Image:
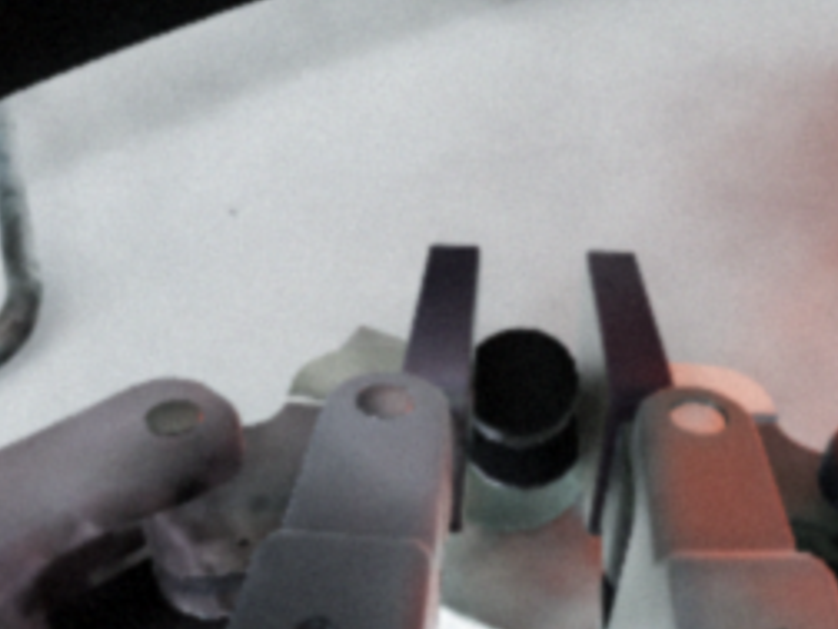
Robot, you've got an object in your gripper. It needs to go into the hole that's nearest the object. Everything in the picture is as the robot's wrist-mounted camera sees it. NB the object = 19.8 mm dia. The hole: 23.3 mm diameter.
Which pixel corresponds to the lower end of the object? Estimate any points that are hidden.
(524, 432)

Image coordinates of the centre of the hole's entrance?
(512, 468)

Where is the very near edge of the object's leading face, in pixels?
(532, 492)

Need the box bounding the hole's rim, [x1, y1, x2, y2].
[440, 412, 586, 531]

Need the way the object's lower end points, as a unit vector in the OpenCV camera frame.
[0.15, 0.59, 0.79]

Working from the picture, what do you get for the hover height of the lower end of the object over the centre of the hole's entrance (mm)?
3.8 mm

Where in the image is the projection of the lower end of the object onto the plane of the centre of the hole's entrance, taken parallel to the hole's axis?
(525, 447)

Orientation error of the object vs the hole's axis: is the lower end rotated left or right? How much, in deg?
0°

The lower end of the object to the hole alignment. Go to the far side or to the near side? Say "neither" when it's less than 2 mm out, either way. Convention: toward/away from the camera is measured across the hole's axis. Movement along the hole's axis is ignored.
near side

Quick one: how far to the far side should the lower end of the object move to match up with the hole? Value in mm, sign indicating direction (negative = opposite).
-3.9

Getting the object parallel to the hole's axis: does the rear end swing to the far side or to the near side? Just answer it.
far side

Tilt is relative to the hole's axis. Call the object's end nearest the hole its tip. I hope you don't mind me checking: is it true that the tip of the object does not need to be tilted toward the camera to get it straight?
No
